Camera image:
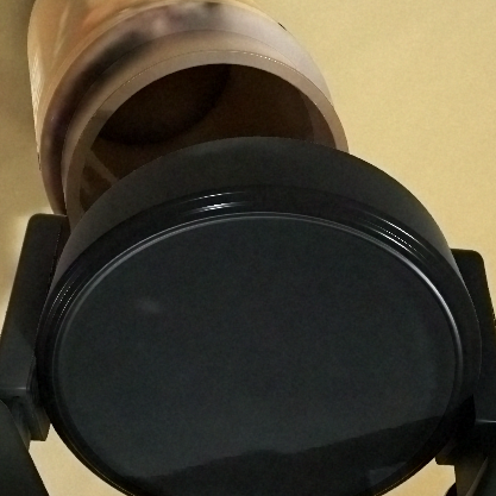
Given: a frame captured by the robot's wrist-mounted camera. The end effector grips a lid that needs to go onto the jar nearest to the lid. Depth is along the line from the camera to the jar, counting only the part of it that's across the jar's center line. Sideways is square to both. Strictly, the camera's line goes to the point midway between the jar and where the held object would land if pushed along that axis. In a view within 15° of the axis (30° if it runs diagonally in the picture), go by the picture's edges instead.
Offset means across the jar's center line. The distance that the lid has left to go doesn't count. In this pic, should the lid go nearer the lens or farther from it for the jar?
Nearer

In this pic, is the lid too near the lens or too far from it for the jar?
Too far

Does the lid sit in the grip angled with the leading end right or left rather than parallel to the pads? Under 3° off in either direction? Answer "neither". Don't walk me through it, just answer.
neither

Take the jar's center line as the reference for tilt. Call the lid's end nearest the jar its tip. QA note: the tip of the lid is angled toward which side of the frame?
Right

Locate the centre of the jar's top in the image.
(214, 197)

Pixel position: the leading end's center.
(255, 325)

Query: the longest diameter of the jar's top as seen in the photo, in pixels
293 px

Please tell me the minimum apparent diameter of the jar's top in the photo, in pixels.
257 px

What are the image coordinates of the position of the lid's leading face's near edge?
(172, 151)

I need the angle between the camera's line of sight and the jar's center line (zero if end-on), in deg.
30°

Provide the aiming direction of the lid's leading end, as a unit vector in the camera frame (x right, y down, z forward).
[-0.01, -0.58, 0.81]

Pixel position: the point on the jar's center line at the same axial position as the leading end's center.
(268, 301)

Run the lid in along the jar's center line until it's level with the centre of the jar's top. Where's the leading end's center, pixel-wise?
(205, 218)

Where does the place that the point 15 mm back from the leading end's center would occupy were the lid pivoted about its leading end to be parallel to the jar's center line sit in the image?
(280, 376)
